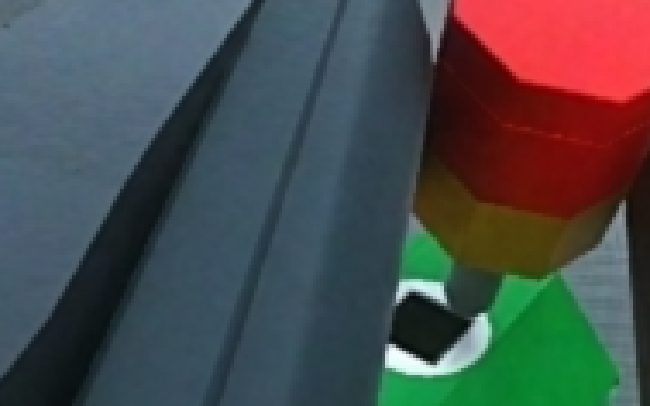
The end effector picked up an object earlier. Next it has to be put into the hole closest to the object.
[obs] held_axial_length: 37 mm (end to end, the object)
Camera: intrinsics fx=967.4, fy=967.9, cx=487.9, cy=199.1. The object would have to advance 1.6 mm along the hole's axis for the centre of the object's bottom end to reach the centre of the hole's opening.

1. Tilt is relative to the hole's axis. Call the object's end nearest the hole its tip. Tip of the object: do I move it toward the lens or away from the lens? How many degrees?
Toward the lens, 16.0°
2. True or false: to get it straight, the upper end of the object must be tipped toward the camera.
False
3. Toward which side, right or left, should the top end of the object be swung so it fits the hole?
left
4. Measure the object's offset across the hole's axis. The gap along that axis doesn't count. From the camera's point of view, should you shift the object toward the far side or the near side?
The near side
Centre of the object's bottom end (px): (465, 303)
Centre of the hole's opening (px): (422, 325)
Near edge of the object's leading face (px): (462, 323)
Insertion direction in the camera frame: [-0.13, 0.81, 0.57]
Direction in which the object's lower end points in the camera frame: [-0.21, 0.61, 0.76]
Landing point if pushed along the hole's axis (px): (463, 315)
